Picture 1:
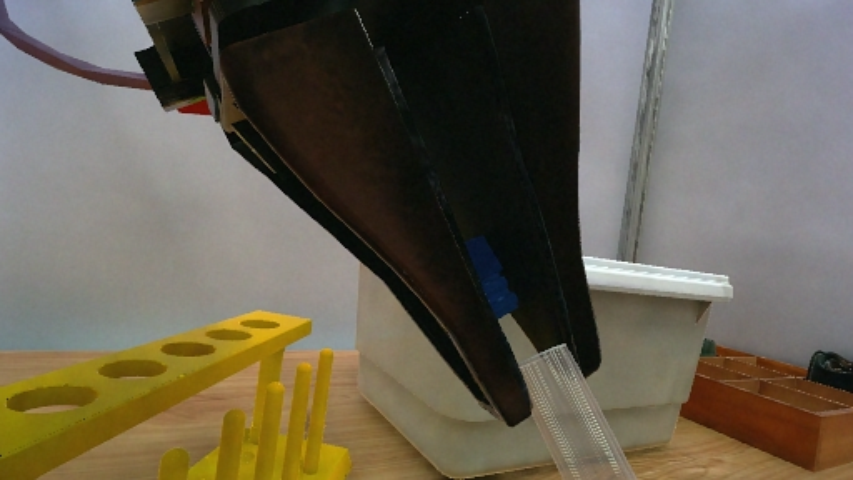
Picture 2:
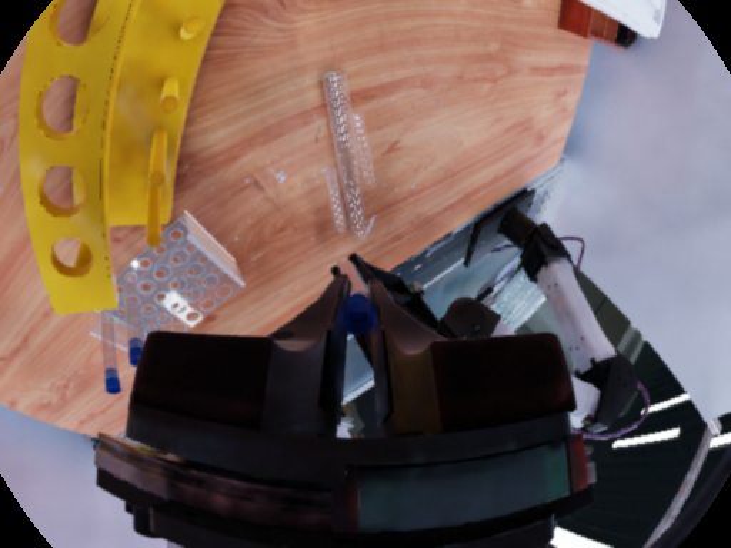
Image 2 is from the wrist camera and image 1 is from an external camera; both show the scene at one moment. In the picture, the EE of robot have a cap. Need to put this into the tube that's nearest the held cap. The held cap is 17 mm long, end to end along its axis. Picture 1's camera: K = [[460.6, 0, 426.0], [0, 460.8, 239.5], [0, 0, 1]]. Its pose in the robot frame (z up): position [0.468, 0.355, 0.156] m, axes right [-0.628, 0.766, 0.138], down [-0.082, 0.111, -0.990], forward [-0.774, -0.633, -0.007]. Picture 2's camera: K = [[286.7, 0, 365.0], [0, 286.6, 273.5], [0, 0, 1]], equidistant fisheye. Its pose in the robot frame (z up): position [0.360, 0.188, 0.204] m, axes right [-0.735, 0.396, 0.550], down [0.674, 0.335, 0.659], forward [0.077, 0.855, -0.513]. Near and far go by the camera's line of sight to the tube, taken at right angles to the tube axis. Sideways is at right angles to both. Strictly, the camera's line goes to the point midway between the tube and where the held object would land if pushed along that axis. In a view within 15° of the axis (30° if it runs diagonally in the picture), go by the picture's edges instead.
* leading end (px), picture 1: (499, 317)
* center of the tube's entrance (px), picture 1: (538, 357)
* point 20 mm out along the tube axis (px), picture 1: (494, 269)
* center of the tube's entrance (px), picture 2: (360, 299)
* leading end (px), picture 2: (358, 301)
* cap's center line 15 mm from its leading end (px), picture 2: (357, 320)
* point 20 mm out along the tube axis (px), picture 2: (367, 316)
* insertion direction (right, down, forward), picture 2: [-0.18, -0.30, 0.94]
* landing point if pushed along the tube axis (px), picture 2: (355, 293)
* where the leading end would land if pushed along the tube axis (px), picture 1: (522, 365)
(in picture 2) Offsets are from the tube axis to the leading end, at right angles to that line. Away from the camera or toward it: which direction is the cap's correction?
Away from the camera.
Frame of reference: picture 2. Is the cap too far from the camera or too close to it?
Too close to the camera, by 4 mm.
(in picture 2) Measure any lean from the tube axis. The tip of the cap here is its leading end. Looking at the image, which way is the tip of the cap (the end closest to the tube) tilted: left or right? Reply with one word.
right
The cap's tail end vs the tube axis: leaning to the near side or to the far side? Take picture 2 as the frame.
far side
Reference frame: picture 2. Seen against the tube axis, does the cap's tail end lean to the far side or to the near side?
far side
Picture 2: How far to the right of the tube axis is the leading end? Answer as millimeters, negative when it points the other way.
-1
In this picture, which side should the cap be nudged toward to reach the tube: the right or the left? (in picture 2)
It should be nudged toward the right.
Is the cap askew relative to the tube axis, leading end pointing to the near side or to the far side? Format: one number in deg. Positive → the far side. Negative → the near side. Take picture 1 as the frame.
12
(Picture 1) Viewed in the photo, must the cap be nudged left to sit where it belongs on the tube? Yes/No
No
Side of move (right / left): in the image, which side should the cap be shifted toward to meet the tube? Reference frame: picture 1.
Right
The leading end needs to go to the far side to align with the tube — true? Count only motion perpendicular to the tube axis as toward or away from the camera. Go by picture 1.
no
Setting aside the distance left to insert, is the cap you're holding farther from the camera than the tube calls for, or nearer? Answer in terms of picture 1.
Farther
